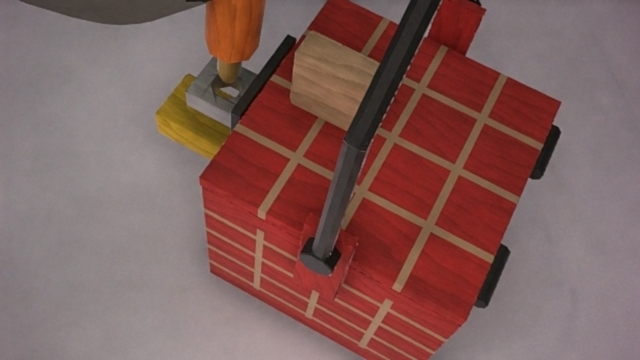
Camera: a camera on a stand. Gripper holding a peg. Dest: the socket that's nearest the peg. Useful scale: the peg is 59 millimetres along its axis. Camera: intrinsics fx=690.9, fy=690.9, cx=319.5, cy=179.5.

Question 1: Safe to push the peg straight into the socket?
Not yet. Tilt the peg's top 4° to the left, pivoting on its lower end. Then slide it straight in.
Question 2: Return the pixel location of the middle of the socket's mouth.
(227, 85)
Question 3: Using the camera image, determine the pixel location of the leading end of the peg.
(228, 78)
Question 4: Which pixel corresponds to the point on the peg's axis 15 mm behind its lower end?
(231, 44)
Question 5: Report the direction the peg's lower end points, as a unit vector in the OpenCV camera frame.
[-0.17, 0.47, 0.87]
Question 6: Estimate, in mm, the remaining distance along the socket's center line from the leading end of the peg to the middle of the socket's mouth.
3.2 mm
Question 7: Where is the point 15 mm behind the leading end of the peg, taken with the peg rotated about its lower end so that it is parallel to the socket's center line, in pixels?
(227, 44)
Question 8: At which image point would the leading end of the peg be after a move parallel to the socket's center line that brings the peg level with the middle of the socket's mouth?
(228, 85)
